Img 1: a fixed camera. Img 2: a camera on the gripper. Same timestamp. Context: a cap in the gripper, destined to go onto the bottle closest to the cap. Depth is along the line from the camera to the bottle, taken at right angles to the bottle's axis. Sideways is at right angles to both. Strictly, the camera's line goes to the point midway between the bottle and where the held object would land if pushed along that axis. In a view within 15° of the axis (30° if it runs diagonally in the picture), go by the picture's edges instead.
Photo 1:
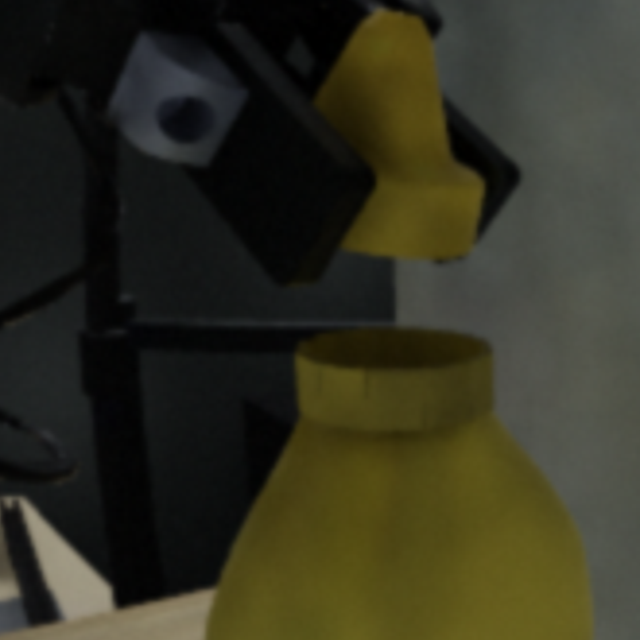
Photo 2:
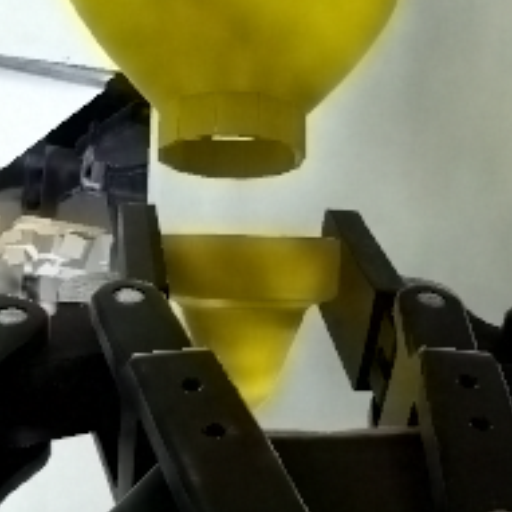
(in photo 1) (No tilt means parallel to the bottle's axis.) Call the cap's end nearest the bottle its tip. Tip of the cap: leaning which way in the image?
Left

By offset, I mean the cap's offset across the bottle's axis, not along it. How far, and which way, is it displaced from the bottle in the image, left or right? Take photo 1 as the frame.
5.1 mm left

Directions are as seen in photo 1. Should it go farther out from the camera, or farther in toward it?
Farther in toward the camera, 6.2 mm.

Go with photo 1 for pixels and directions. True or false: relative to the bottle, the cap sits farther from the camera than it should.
True

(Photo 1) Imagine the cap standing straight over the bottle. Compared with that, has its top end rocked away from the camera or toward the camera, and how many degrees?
Toward the camera, 5 degrees.

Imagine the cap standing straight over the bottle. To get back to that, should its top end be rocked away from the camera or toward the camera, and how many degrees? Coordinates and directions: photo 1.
Away from the camera, 5 degrees.
